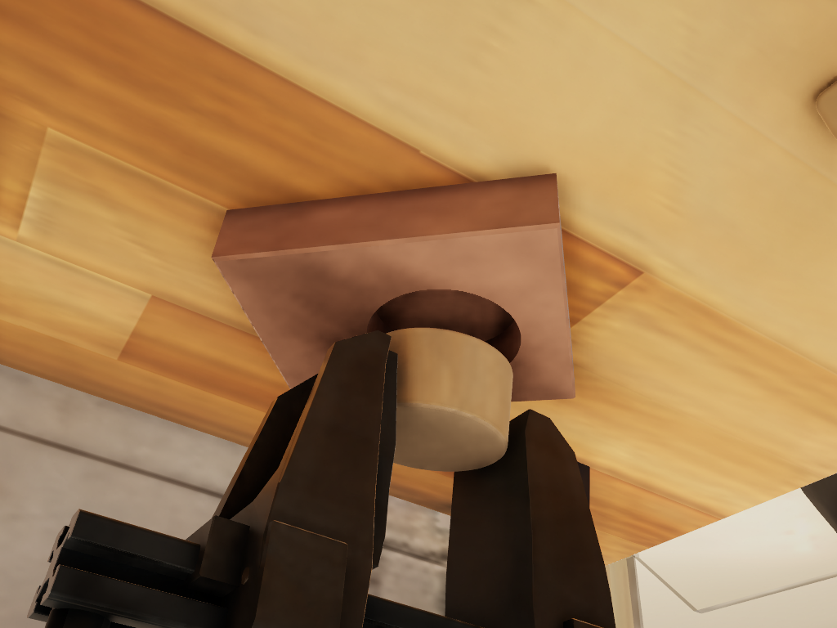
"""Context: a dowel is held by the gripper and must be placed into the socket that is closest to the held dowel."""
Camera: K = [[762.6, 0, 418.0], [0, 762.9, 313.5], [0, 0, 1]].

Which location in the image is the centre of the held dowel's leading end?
[437, 366]

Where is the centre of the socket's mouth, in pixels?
[443, 339]

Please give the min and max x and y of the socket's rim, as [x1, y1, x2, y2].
[366, 289, 520, 383]

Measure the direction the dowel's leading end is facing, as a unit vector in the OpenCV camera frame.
[0.13, -0.83, 0.54]

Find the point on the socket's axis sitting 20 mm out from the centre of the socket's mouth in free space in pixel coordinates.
[437, 437]

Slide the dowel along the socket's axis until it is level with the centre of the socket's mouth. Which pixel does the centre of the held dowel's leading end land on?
[438, 349]

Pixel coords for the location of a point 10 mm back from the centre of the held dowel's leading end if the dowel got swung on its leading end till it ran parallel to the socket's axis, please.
[434, 414]

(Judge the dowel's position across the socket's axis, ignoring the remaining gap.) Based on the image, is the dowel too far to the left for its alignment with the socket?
Yes

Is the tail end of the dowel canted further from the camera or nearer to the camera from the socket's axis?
Further

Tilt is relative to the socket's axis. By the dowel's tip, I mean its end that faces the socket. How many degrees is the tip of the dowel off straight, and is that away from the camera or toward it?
6°, toward the camera

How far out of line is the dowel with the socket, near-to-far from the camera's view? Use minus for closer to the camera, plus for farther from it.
+2.9 mm

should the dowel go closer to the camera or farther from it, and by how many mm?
closer to the camera, 2.9 mm

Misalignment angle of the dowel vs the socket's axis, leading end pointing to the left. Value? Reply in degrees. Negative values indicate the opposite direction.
-4
